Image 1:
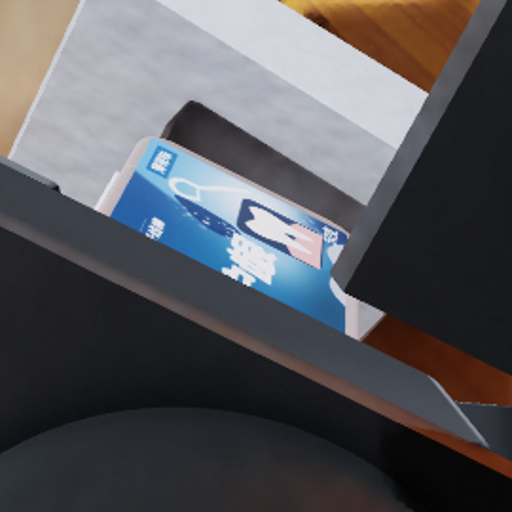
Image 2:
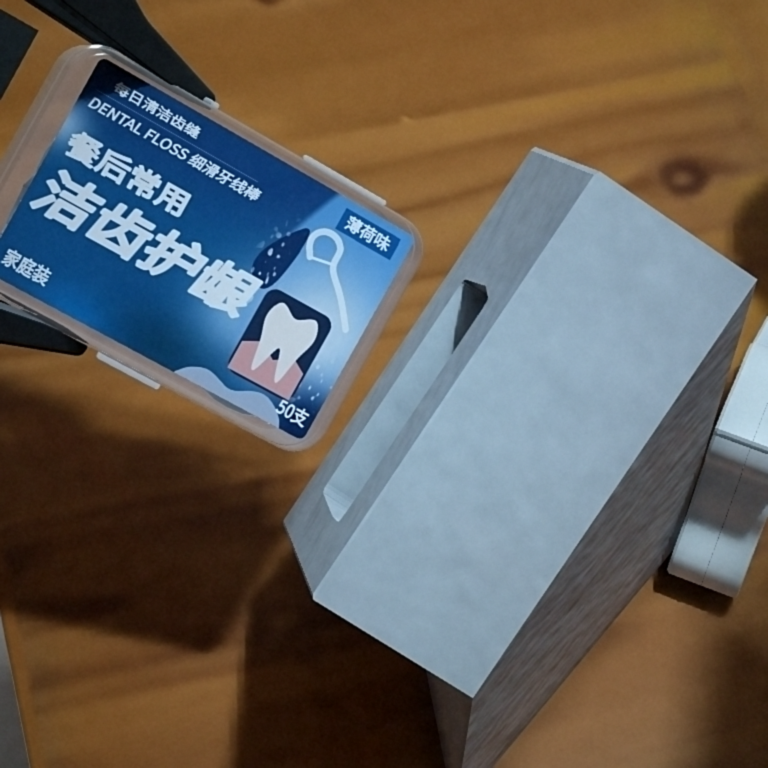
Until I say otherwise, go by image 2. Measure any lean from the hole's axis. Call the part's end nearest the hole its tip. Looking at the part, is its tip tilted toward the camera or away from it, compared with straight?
away
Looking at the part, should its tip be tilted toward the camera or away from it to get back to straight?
toward
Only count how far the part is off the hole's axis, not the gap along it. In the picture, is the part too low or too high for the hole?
It's too high in the picture.
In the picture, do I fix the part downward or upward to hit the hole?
Fix it downward in the picture.
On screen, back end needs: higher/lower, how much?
Higher, 4°
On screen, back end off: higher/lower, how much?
Lower, 4°
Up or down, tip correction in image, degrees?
Down 4°
